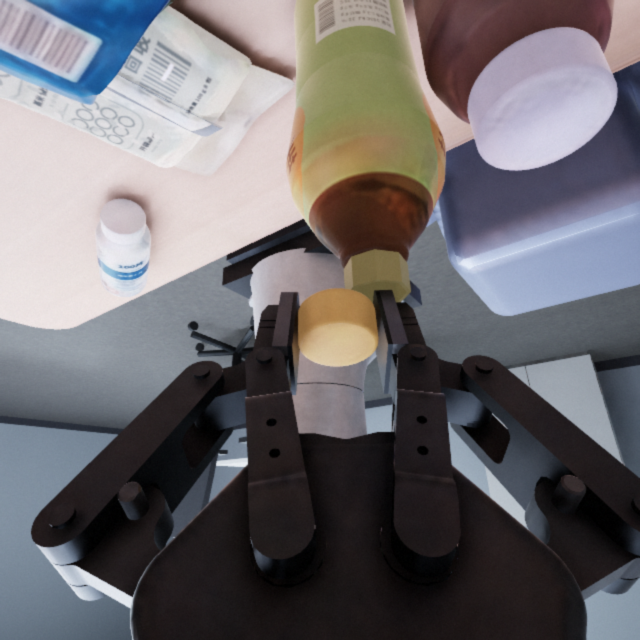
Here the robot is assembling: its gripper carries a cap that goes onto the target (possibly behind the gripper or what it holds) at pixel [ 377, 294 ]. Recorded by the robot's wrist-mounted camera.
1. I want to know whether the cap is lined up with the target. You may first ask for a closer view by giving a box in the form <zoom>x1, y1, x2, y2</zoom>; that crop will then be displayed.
<zoom>220, 220, 440, 440</zoom>
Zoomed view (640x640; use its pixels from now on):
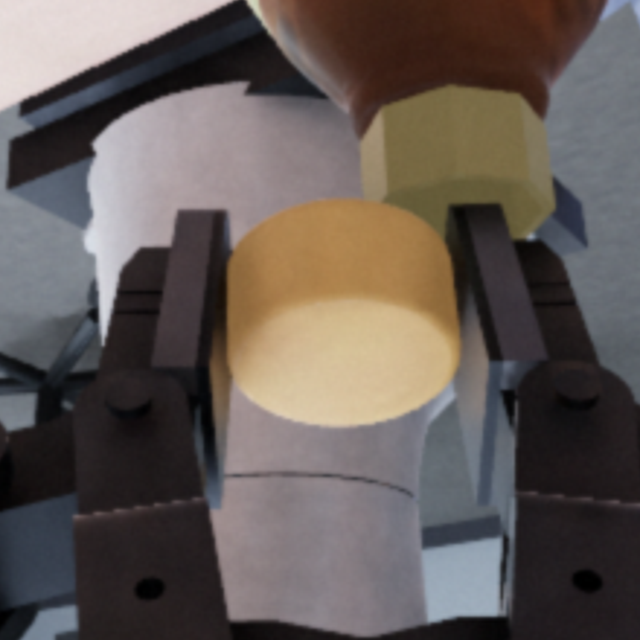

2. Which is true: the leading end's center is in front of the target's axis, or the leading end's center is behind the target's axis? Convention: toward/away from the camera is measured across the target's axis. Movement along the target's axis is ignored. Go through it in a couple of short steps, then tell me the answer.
Leading end at [338, 270], target at [459, 217]
Gap along the axis ≈ 5.1 mm
Pushed straight on, it lands at [336, 237]
Its miss has a component of 10.2 px away from the viewer
Scale that way ≈ 3.16 px/mm
Offset = 10.2 / 3.16 = 3.2 mm
So: Behind

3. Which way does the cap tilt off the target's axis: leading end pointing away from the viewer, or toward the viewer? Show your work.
If it were straight, the cap would be seen about 66° from end-on
It's seen about 50° from end-on
Its rear end leans 66 - 50 = 16° toward the viewer, so its leading end points away from the viewer
So: Away

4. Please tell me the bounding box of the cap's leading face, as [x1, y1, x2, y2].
[226, 192, 450, 338]

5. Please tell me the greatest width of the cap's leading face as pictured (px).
225 px

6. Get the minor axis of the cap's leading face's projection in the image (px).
145 px

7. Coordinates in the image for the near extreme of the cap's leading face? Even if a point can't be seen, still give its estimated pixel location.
[327, 193]

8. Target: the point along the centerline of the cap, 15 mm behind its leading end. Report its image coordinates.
[343, 359]

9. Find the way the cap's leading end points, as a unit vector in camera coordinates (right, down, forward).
[-0.02, -0.78, 0.63]

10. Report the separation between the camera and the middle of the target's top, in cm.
16.6 cm
